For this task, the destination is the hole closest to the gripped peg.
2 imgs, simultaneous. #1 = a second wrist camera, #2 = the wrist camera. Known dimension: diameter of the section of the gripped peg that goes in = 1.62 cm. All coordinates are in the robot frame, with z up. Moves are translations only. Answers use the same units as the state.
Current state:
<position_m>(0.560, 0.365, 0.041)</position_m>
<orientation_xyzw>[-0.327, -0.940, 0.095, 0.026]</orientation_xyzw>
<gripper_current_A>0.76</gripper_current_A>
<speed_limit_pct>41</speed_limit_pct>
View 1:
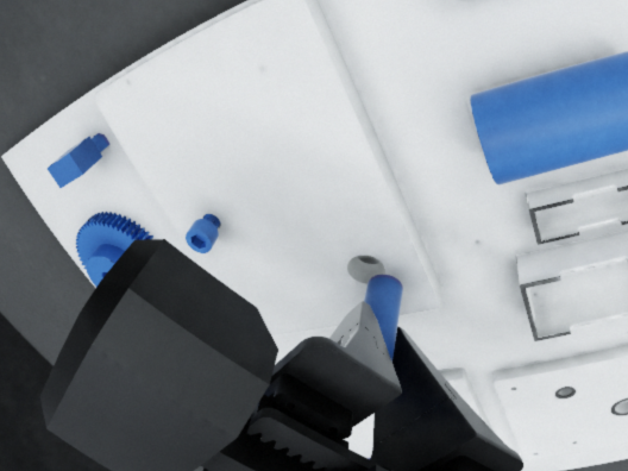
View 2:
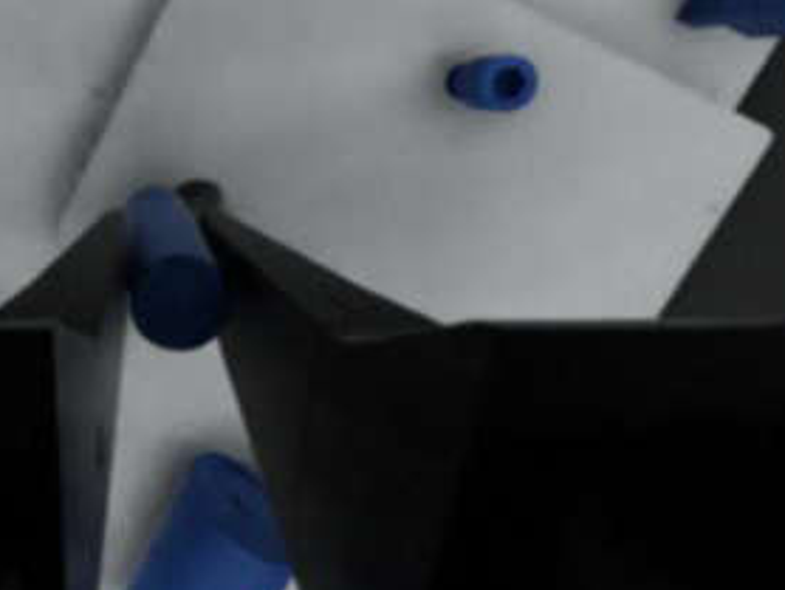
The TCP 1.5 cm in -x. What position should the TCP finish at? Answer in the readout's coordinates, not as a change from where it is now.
(0.545, 0.365, 0.041)
